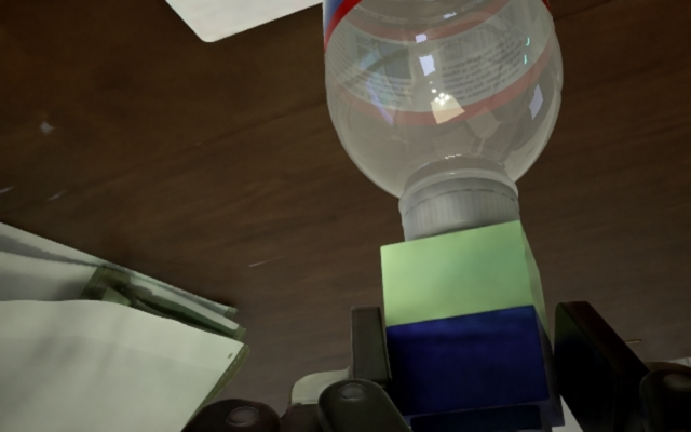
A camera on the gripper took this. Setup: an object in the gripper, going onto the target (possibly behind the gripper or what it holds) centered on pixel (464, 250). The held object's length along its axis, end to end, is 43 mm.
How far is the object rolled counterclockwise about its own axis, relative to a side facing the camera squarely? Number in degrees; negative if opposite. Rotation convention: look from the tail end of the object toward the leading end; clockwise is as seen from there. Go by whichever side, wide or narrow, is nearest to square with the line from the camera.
+10

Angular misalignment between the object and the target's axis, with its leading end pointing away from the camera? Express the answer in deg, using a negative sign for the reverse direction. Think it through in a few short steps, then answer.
Leading end at (463, 258)
30 mm back along its center line: (478, 383)
If it were straight, that would be at (479, 382)
The difference has a component of 0.7 px away from the camera
At about 1.15 px/mm, that's 0.7 / 1.15 = 0.6 mm
Its tail end leans asin(0.6 / 30) = 1° that way, so its leading end points toward the camera
Final answer: -1

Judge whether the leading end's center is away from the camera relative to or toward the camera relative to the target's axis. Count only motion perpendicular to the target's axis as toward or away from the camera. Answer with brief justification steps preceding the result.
Leading end at (463, 258), target at (464, 250)
Gap along the axis ≈ 1.2 mm
Pushed straight on, it lands at (462, 254)
Its miss has a component of 3.9 px away from the camera
Scale that way ≈ 1.73 px/mm
Offset = 3.9 / 1.73 = 2.3 mm
Final answer: Away

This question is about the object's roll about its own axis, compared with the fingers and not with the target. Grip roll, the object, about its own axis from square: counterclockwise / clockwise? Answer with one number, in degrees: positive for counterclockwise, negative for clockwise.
+21
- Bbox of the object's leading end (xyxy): [379, 219, 539, 290]
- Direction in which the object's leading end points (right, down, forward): [-0.04, -0.89, 0.45]
